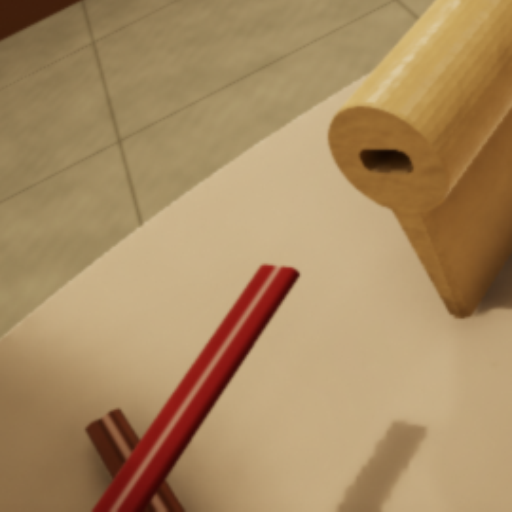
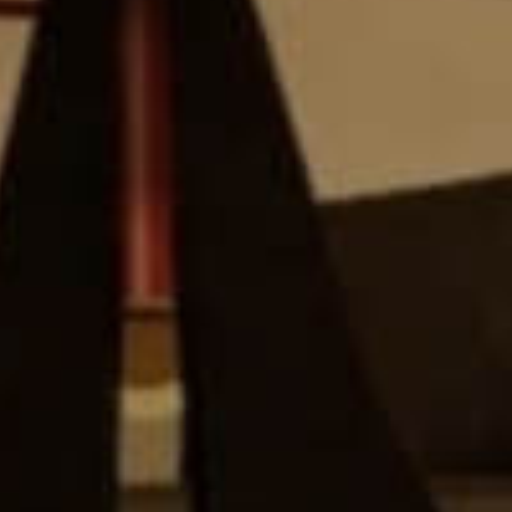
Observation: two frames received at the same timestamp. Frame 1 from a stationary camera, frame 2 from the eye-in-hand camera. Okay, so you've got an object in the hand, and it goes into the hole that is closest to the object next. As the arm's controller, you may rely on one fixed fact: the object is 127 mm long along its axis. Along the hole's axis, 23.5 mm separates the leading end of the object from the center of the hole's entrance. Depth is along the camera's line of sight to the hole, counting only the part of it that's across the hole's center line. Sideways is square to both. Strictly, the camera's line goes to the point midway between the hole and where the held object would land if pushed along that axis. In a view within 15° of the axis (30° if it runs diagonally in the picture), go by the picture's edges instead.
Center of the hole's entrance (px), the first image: [385, 161]
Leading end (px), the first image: [280, 270]
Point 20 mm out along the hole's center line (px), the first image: [304, 262]
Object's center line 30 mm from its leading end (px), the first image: [134, 485]
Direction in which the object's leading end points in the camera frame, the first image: [0.47, -0.70, 0.54]
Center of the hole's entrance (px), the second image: [143, 300]
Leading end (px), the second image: [144, 290]
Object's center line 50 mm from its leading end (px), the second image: [143, 130]
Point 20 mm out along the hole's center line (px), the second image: [142, 274]
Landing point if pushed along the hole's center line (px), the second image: [146, 319]
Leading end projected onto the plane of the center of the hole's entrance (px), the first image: [378, 149]

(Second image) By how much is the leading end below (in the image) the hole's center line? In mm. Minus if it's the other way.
2

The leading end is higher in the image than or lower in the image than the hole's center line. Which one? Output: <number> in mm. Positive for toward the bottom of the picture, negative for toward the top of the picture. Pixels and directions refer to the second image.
2

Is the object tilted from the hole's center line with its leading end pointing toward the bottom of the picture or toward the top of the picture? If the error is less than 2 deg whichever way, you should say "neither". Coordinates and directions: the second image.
Down

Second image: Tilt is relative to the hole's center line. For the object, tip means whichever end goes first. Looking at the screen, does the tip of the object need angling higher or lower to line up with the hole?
Higher

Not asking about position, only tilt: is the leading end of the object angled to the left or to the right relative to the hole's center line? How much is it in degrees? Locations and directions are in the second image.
0 deg

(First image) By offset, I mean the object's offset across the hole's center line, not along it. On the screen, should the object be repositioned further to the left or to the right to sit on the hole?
It should be repositioned further to the right.

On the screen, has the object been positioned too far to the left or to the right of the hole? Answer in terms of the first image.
It has been positioned too far to the left.
